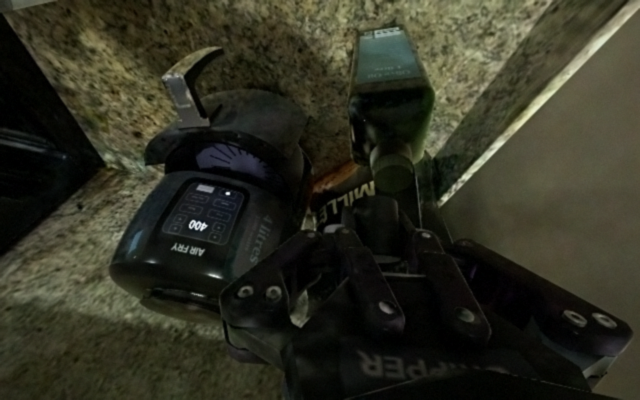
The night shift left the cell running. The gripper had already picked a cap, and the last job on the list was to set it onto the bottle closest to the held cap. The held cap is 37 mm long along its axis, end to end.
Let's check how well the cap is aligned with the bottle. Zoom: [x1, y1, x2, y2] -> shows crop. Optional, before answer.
[260, 120, 420, 280]
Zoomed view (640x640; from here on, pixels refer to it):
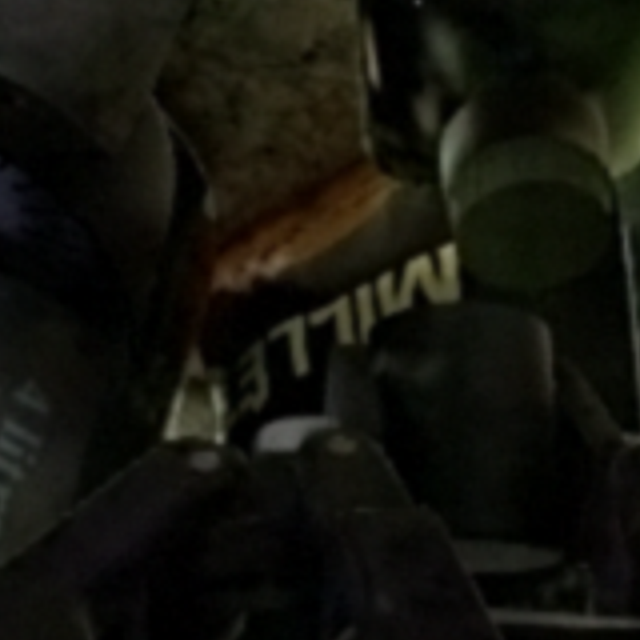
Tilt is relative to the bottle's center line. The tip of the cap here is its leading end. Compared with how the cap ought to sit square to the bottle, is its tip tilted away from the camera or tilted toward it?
Toward it
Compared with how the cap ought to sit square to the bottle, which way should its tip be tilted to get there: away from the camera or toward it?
Away from the camera
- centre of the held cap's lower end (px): (455, 338)
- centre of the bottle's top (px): (531, 238)
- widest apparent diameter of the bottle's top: 157 px
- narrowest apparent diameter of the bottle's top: 109 px
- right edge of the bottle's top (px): (612, 231)
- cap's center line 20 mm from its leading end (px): (459, 450)
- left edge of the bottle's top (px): (453, 244)
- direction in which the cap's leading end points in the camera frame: [0.06, -0.91, 0.40]
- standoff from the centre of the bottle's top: 20.7 mm
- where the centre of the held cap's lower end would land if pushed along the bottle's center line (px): (453, 255)
